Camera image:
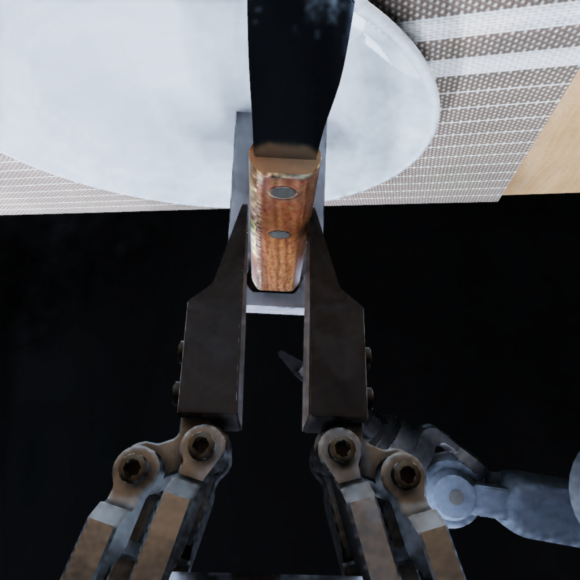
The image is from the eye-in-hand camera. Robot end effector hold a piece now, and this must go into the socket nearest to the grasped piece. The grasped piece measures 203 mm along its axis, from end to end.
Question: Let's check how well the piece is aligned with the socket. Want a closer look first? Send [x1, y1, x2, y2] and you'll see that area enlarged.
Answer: [220, 220, 340, 340]
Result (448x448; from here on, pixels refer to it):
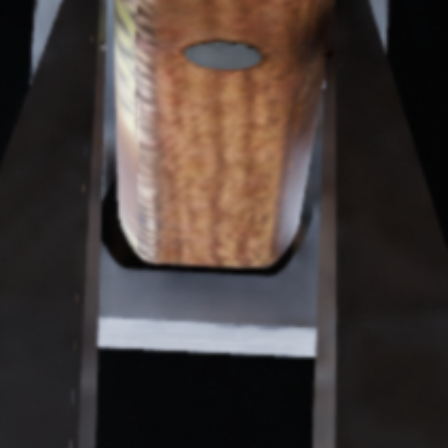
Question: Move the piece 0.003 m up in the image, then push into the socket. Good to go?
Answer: No. Swing the piece's back end 7° down in the image, pivoting on its leading end. Then make that move, and slide it straight in.
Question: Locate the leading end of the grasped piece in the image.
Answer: (208, 216)
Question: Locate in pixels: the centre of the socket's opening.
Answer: (202, 194)
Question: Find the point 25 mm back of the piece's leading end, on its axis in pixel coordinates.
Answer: (214, 145)
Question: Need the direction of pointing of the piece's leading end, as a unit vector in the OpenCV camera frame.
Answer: [-0.05, 0.24, 0.97]
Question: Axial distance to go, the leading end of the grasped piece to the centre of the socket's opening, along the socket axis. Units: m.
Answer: Unclear when looking along the axis: probably 0.000 to 0.015 m. A look from the side would settle it.
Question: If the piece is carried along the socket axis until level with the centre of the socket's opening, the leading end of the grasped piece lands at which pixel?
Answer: (208, 219)
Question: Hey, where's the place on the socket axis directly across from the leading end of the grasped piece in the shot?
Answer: (202, 191)
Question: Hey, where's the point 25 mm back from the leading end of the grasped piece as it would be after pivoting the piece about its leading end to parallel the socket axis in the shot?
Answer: (218, 175)
